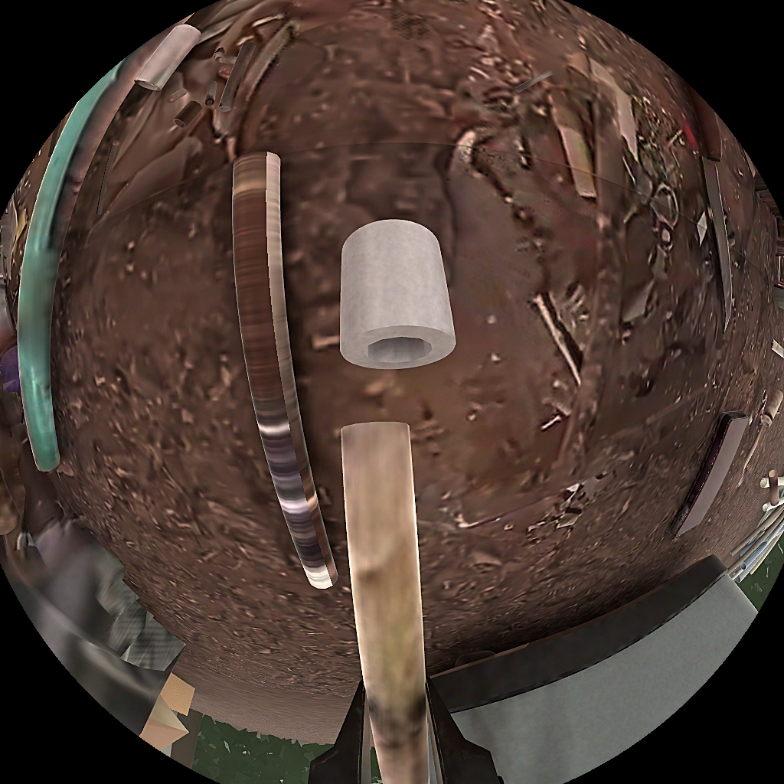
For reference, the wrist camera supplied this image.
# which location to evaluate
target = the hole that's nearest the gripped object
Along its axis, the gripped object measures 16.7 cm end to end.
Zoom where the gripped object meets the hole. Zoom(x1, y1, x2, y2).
zoom(210, 260, 580, 630)
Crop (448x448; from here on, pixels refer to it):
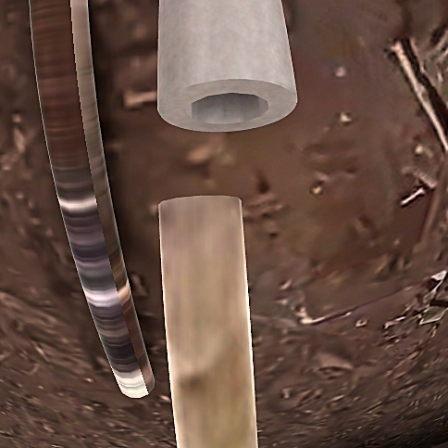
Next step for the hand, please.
Shift the gripped object 7.6 mm right and 0.7 mm toward the camera. Then guide it straight in.
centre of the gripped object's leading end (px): [199, 202]
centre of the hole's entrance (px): [227, 110]
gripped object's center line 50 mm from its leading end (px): [215, 417]
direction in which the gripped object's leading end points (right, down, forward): [-0.07, -0.96, 0.27]
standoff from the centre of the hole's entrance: 21.3 mm
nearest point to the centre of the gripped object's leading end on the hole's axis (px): [234, 200]
